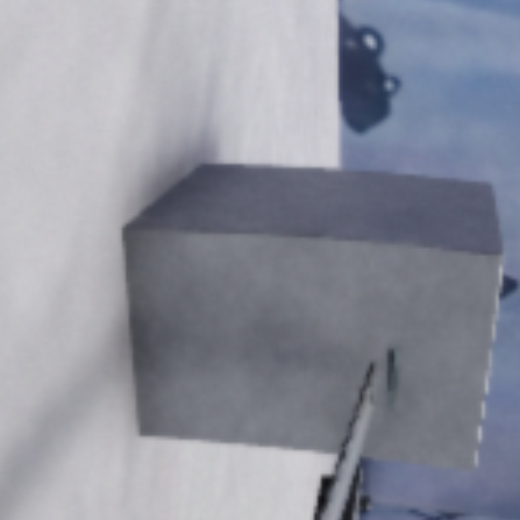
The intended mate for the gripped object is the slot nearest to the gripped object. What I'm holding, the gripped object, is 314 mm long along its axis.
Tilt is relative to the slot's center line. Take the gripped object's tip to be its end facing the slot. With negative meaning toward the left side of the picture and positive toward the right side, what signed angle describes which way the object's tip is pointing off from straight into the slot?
+2.4°
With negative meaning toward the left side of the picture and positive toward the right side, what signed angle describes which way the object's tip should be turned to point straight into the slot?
-2.4°
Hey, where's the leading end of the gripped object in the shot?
(375, 378)
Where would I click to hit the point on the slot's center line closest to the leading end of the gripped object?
(390, 383)
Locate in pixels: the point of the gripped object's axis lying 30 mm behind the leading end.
(351, 455)
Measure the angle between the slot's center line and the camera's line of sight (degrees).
24.8°
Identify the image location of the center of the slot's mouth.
(391, 378)
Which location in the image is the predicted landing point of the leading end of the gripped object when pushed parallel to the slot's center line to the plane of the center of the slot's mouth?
(376, 374)
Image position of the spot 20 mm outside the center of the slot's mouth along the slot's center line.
(382, 428)
